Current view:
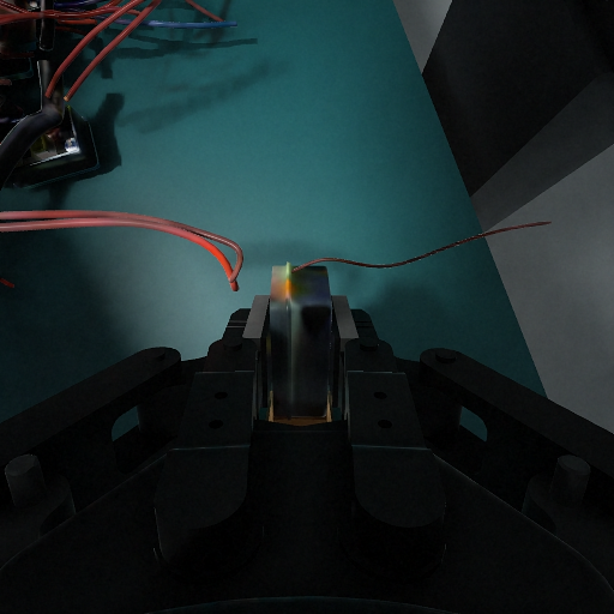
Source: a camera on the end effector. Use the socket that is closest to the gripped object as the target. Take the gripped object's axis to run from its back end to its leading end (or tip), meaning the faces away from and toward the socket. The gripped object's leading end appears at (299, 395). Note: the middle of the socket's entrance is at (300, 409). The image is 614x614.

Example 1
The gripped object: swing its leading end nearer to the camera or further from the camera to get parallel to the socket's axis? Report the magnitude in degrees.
19° nearer
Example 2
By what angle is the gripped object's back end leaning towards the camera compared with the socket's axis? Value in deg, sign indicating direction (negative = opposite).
19
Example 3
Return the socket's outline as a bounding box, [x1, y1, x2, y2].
[267, 390, 332, 431]
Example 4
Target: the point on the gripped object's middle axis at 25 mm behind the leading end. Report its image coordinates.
(299, 340)
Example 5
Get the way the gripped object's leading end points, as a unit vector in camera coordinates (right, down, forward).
[-0.01, 0.83, 0.55]
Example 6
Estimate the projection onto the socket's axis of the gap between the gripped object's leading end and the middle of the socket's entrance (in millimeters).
5.3
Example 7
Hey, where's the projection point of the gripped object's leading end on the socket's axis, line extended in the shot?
(299, 395)
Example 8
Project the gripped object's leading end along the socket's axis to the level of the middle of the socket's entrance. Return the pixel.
(299, 409)
